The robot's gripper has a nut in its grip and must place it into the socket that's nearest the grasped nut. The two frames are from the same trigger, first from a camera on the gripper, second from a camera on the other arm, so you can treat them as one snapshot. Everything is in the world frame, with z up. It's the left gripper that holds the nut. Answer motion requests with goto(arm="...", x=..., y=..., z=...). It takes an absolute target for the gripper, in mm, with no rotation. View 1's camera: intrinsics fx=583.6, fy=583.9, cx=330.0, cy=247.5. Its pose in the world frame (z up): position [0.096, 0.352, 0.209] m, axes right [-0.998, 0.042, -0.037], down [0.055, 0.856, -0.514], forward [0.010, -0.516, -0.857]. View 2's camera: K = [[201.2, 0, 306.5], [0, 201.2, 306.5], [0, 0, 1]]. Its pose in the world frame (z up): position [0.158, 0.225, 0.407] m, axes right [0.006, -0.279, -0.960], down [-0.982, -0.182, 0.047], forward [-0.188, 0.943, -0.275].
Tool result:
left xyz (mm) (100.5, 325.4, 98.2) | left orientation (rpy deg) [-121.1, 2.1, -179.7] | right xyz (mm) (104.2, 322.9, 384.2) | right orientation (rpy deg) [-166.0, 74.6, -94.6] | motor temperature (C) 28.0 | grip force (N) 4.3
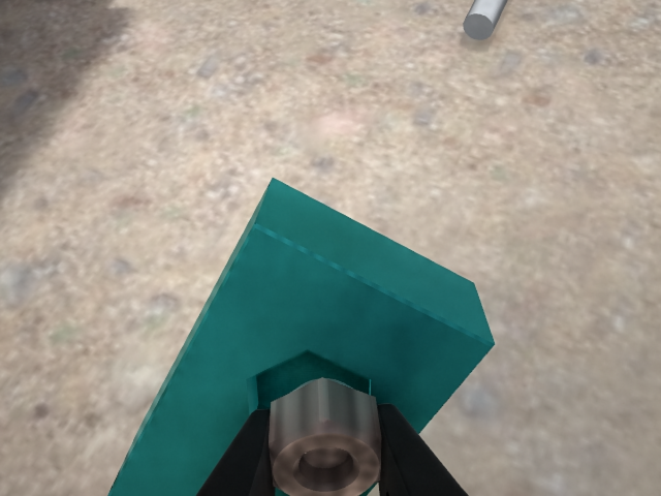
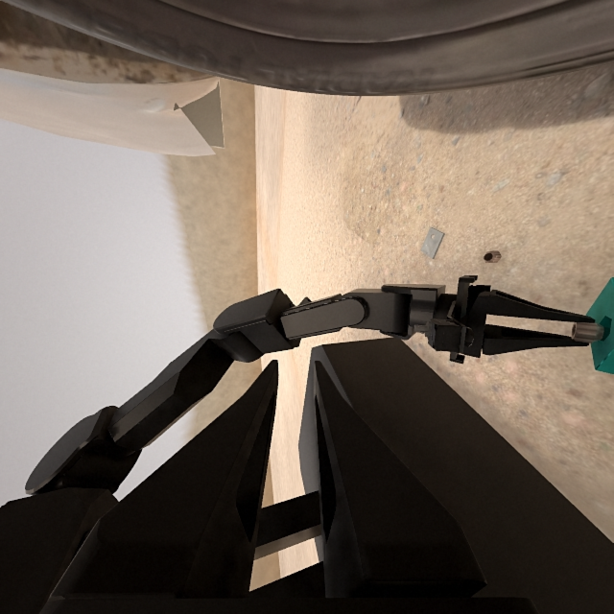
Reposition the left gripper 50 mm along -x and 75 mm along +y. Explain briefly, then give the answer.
Now at (100.5, 325.4, 98.2)
Move by (-50.0, 75.0, 0.0)
x: 100.5 - 50.0 = 50.5
y: 325.4 + 75.0 = 400.4
z: 98.2 + 0.0 = 98.2
Answer: goto(arm="left", x=50.5, y=400.4, z=98.2)
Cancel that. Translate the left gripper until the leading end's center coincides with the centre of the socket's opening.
goto(arm="left", x=103.4, y=325.6, z=96.1)
